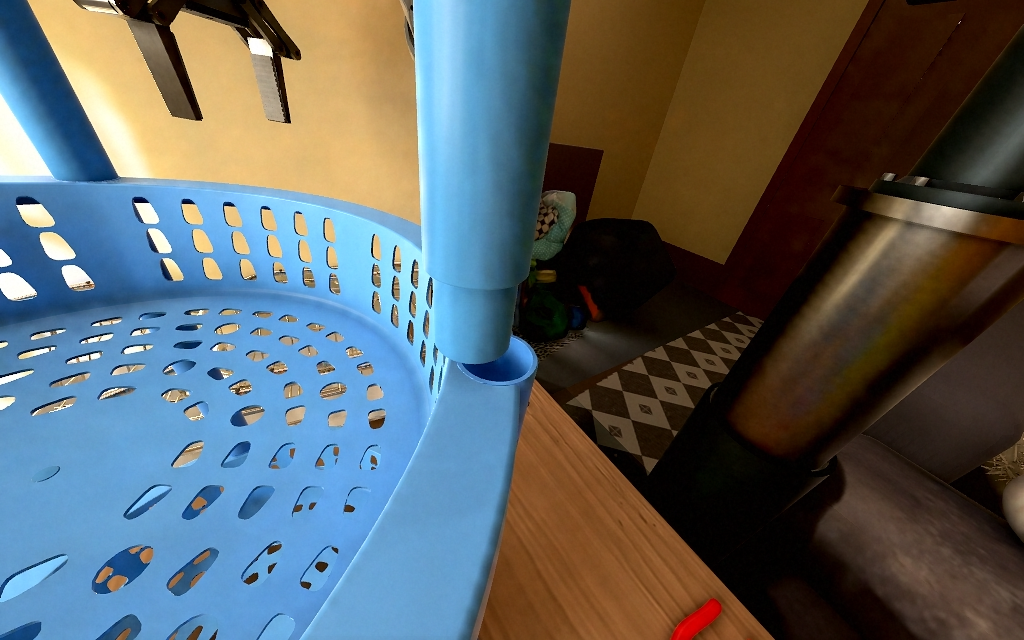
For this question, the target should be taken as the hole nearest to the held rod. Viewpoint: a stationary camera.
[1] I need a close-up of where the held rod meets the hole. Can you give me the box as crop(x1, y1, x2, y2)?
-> crop(160, 0, 700, 540)
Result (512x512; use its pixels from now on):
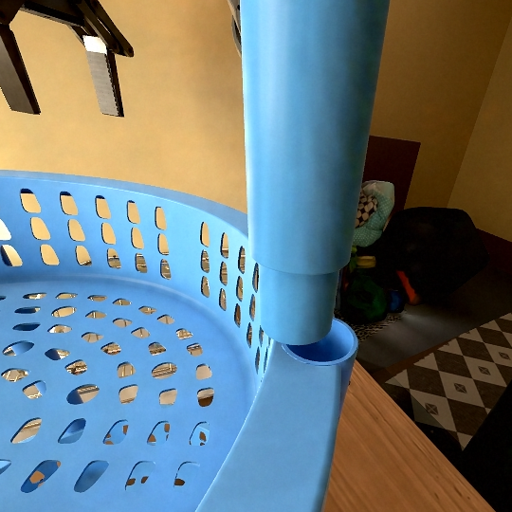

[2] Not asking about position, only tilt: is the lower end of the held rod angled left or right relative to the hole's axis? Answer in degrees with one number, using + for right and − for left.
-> 1

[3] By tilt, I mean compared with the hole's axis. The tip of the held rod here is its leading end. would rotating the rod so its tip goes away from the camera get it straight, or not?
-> yes

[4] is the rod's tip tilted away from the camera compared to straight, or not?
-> no

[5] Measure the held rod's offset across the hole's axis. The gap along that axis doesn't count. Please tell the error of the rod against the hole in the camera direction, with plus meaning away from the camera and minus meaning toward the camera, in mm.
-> -7.4 mm

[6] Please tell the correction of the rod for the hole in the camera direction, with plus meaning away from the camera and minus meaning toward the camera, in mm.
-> +7.4 mm

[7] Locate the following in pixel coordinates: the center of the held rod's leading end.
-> (296, 324)

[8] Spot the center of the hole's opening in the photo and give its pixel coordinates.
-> (319, 336)

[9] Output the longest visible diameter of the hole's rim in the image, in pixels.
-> 68 px

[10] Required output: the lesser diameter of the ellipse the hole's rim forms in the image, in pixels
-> 44 px

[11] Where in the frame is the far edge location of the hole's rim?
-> (320, 316)

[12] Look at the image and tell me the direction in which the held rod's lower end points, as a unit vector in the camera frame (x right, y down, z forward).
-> [-0.11, 0.86, 0.50]

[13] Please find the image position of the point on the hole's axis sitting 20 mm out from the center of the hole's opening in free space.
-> (327, 274)

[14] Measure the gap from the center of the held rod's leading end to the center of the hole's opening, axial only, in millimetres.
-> 9.4 mm

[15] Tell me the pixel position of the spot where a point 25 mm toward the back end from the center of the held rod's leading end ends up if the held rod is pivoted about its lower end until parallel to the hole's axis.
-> (304, 224)

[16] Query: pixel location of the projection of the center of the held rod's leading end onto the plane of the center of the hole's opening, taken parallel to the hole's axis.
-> (294, 352)
